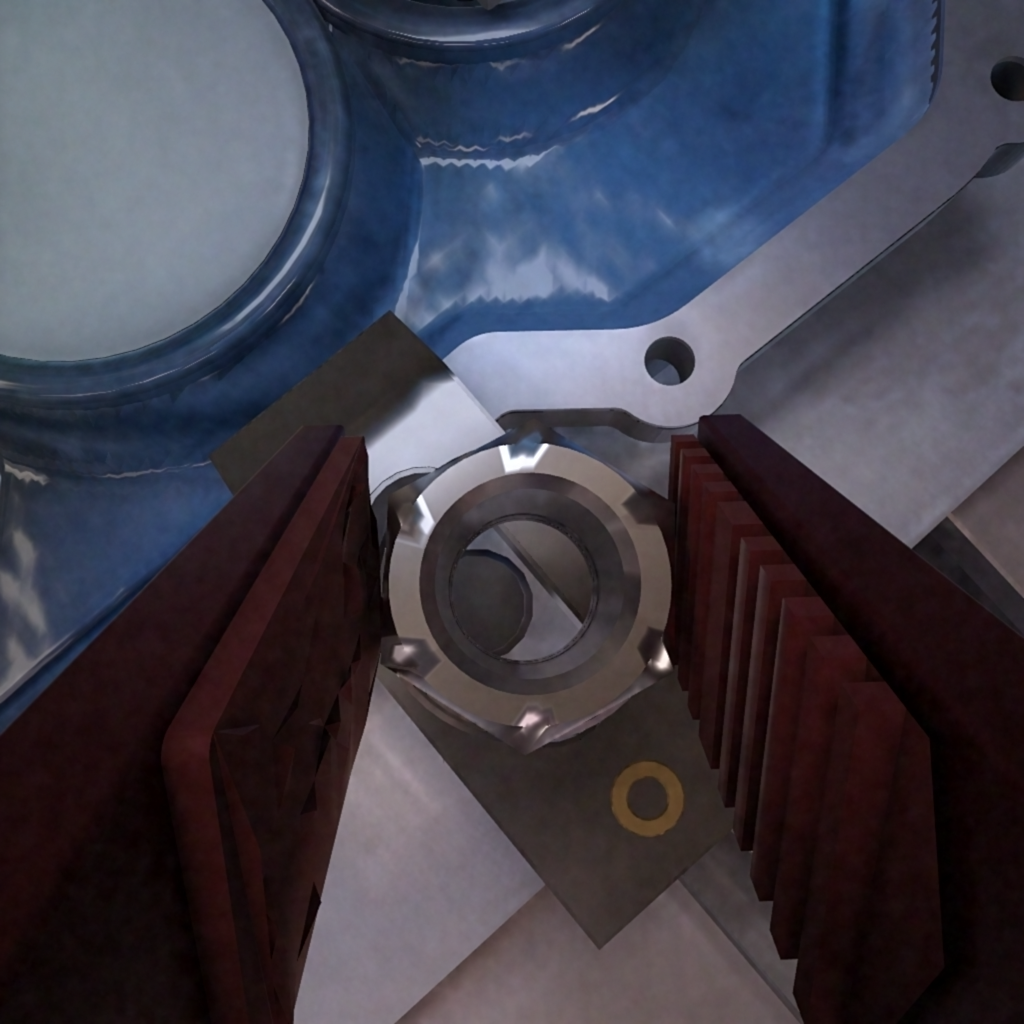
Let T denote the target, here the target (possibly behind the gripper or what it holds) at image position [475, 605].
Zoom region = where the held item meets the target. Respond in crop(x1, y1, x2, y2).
crop(260, 370, 730, 840)
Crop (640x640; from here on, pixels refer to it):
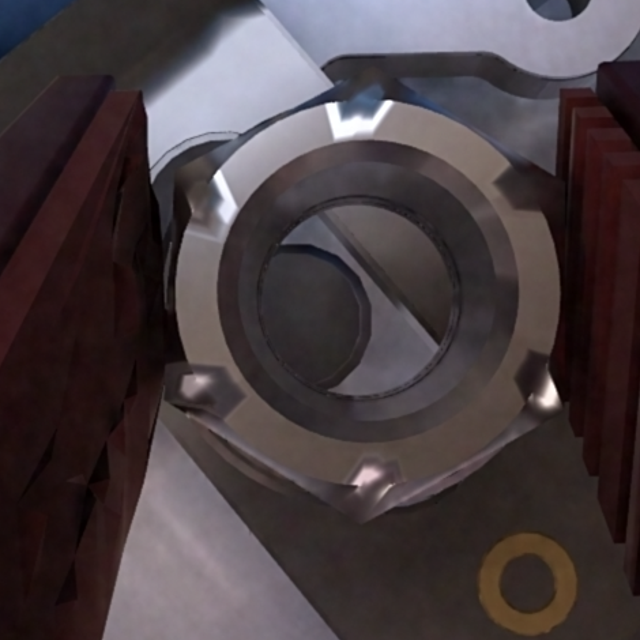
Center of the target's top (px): (293, 320)
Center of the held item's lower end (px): (357, 299)
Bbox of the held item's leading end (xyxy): [157, 104, 554, 502]
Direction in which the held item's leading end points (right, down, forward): [-0.01, 0.12, 0.99]
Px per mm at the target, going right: 10.6
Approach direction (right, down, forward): [0.00, 0.12, 0.99]
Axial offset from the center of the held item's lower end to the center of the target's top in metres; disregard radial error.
Unclear from nearly end-on: about 0.0120 to 0.0240 m. A look from the side would settle it.
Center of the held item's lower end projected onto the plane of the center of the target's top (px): (354, 303)
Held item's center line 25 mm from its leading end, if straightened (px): (363, 287)
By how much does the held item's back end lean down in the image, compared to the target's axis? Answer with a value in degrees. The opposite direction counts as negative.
0
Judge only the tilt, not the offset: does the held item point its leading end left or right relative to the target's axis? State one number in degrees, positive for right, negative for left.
-1
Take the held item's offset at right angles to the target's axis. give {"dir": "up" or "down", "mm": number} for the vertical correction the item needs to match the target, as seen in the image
{"dir": "down", "mm": 1.5}
